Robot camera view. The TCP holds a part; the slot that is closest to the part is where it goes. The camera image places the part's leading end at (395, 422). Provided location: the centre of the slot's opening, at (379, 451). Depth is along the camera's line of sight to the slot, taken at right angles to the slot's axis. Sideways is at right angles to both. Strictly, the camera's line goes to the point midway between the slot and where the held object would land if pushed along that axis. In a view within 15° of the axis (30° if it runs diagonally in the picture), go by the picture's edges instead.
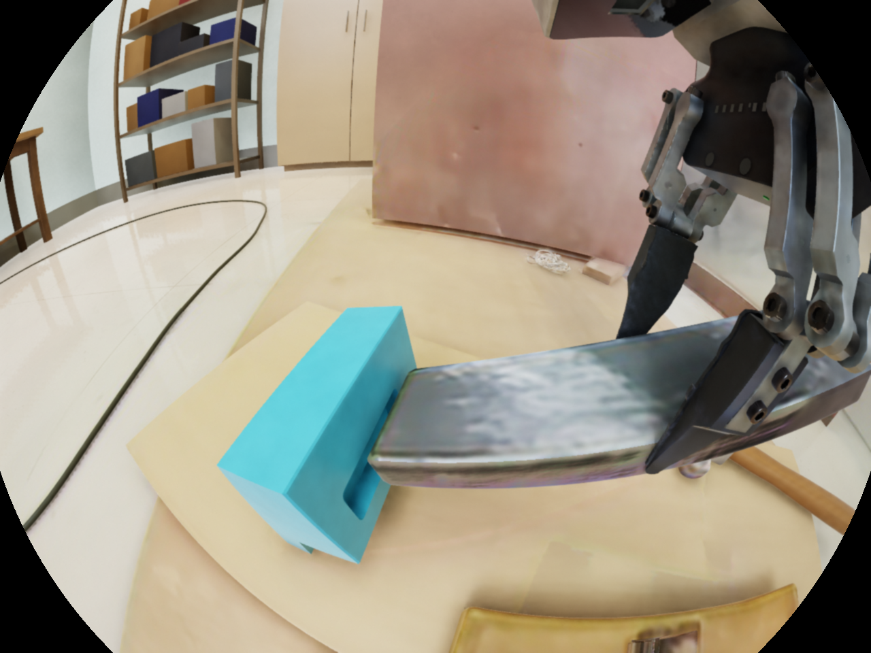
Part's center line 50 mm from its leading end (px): (502, 416)
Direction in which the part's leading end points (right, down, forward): [-0.91, 0.16, 0.38]
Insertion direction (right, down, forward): [-0.96, 0.01, 0.29]
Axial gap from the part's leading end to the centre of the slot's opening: 4.1 mm
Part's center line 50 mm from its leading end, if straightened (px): (504, 430)
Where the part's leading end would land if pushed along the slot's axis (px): (387, 421)
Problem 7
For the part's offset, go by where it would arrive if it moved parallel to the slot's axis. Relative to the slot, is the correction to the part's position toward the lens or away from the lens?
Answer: Toward the lens
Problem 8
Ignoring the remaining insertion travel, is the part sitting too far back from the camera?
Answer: Yes.
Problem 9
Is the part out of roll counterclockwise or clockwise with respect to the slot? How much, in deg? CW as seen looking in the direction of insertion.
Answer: Clockwise, 1°
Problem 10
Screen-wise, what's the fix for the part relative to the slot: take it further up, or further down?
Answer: Take it further down on the screen.
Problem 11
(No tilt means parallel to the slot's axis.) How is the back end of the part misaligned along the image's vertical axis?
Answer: Tilted up
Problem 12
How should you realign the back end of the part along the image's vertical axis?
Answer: Tilt it down
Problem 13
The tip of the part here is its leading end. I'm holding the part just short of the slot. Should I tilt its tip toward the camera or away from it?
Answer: Toward the camera.
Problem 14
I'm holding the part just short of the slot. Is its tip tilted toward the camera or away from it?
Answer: Away from the camera.
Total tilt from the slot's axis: 11°
